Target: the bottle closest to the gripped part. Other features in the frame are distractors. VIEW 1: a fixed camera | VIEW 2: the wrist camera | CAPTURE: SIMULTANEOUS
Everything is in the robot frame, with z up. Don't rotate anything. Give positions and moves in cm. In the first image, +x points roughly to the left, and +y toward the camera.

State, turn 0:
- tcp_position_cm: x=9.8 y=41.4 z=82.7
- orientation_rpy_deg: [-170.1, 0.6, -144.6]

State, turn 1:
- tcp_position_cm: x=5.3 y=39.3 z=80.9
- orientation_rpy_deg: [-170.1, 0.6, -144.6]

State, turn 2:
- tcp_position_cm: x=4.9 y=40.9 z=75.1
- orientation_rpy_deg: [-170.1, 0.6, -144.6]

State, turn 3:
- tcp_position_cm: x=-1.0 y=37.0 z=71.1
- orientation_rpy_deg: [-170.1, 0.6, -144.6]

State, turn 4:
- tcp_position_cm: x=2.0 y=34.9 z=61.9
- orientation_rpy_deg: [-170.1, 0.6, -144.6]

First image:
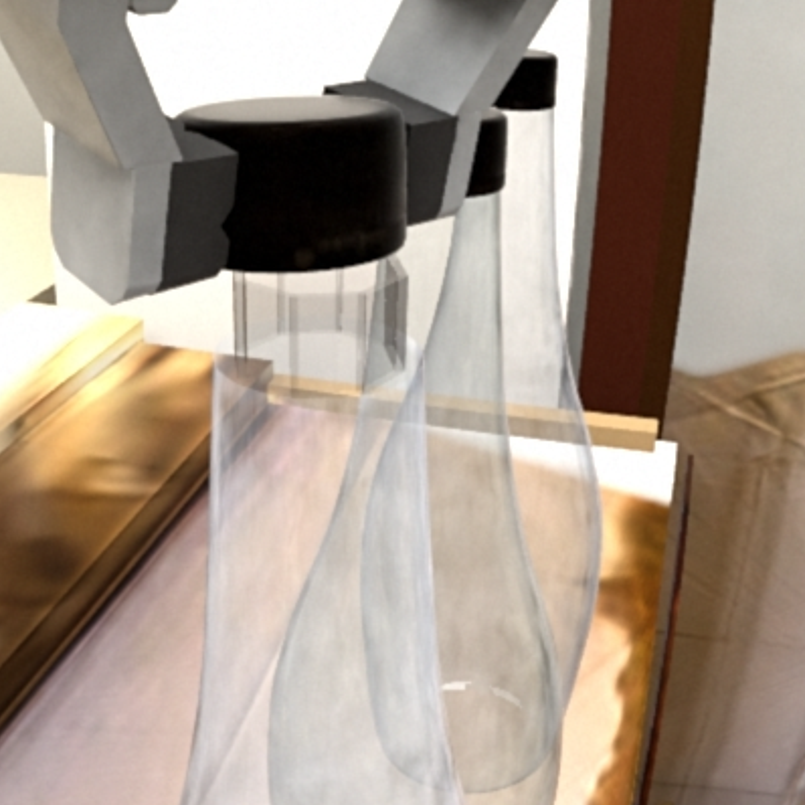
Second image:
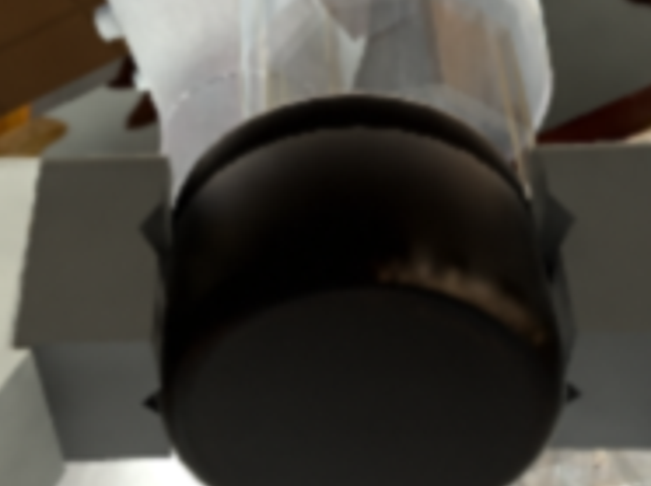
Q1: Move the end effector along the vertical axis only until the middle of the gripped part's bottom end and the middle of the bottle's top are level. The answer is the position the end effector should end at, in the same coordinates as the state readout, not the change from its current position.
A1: x=2.0 y=34.9 z=61.4
